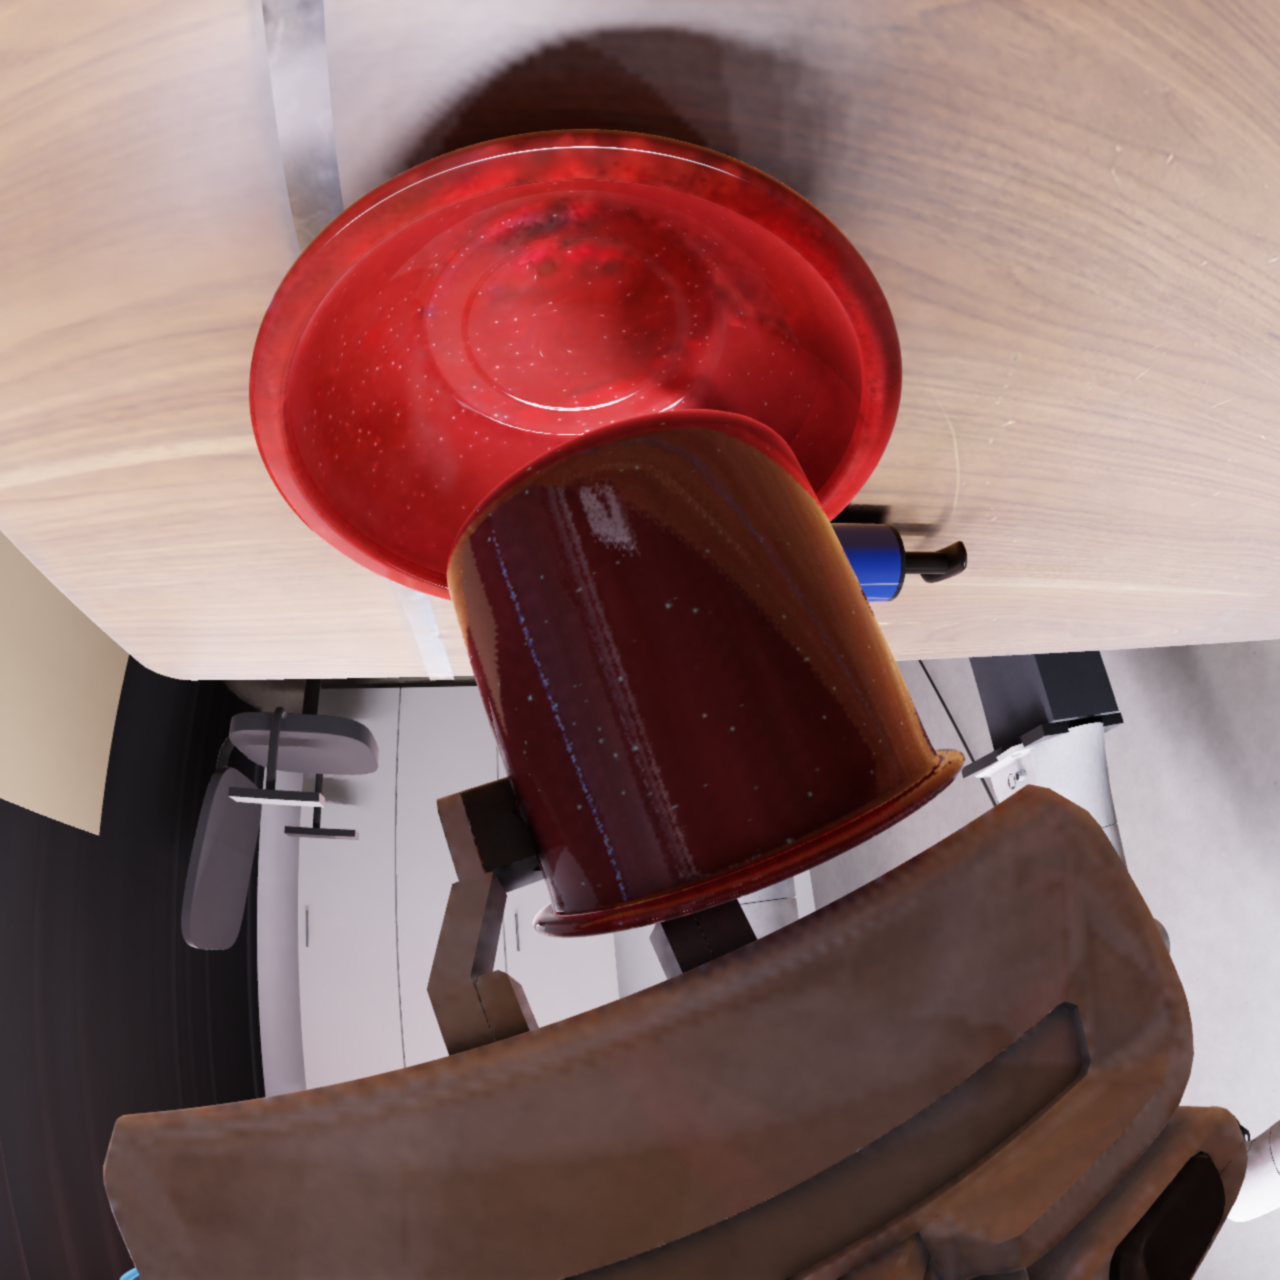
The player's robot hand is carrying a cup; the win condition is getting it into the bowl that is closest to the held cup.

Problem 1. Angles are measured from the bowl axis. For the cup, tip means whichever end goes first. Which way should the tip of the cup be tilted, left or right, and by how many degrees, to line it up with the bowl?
Right, 16 degrees
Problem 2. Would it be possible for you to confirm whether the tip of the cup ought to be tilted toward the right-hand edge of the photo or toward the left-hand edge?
It ought to be tilted toward the right-hand edge.
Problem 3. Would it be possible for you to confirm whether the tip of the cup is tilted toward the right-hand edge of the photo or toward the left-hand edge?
It is tilted toward the left-hand edge.
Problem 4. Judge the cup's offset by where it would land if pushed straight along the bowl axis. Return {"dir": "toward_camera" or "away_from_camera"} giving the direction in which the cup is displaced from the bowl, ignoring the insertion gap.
{"dir": "toward_camera"}
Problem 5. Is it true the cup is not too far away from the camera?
Yes
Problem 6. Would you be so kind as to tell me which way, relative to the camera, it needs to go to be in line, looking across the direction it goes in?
Away from the camera
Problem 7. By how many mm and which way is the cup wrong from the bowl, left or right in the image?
8 mm right
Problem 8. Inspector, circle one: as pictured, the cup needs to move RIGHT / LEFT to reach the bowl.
Left
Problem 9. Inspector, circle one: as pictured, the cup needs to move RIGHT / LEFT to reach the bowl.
Left
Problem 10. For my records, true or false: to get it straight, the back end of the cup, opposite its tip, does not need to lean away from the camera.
True
